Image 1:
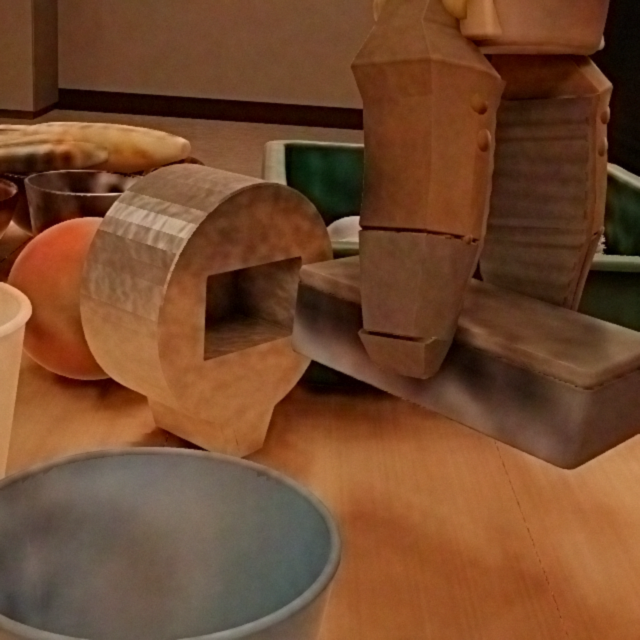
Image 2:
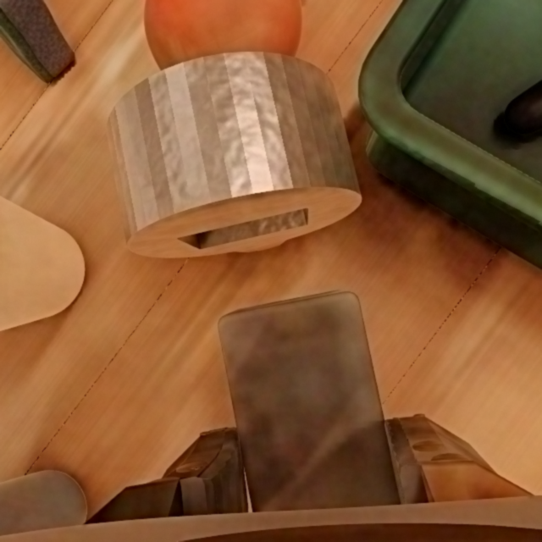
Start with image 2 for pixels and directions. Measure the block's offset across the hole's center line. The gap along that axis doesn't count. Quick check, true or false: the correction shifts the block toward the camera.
False
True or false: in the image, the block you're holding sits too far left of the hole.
False
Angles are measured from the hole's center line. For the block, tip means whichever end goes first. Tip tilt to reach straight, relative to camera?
2.6° away from the camera.
